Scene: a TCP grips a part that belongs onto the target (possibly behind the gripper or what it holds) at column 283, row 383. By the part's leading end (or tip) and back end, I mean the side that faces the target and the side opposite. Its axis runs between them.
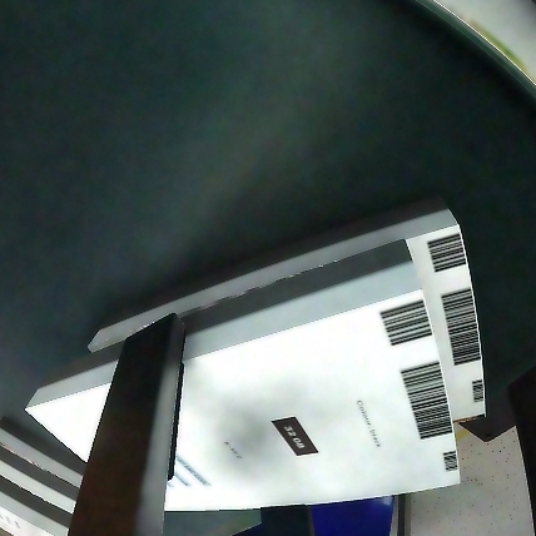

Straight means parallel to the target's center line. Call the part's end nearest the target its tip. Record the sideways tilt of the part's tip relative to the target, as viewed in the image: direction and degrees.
Left, 2°
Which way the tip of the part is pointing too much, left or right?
It points too much to the left.
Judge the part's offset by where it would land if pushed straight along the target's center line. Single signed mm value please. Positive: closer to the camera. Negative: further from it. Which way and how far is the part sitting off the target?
-6.2
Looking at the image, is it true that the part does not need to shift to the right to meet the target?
No
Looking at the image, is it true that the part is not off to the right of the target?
Yes
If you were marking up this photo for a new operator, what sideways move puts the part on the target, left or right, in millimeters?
Right, 15.0 mm
